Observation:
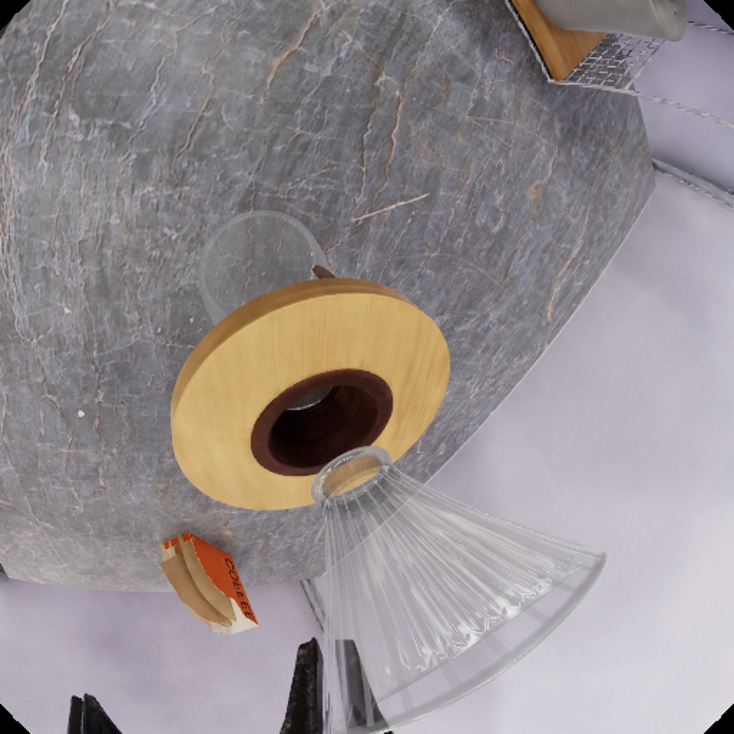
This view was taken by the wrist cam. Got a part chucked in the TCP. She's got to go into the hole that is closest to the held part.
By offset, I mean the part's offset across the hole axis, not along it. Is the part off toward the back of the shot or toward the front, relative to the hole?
Toward the back

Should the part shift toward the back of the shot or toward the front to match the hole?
Toward the front

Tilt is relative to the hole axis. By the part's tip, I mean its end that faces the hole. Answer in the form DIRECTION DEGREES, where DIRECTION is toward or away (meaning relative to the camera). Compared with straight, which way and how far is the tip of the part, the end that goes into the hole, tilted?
away 2.4

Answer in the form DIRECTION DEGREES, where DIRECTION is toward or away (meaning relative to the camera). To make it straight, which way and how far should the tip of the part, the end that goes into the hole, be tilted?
toward 2.4

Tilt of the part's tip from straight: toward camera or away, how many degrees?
Away, 2.4°

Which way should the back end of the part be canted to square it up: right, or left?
It should be canted left.

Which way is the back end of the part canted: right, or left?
It's canted right.
